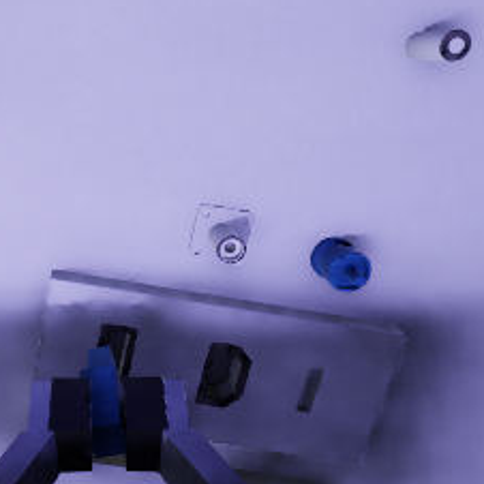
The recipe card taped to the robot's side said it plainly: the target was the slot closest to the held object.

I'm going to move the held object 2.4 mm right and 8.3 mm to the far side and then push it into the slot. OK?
No. Swing the held object's rear end 7 deg to the near side, pivoting on its leading end. Roll it 24 deg clockwise, as seen from its rear end. Then make that move, and slide it straight in.
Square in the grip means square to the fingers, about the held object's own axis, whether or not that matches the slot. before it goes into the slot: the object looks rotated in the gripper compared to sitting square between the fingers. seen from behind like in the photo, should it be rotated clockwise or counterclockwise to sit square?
clockwise
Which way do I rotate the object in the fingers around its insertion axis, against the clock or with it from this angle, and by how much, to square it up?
With the clock, 13°
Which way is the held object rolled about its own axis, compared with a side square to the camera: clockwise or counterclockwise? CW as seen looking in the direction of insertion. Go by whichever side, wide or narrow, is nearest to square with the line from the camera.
counterclockwise
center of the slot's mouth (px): (113, 358)
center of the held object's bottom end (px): (106, 373)
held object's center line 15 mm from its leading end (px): (107, 408)
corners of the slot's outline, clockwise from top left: (107, 330), (130, 333), (119, 386), (97, 382)
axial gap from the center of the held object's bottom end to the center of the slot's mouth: 23.8 mm
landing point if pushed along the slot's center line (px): (104, 336)
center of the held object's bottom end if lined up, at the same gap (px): (116, 398)
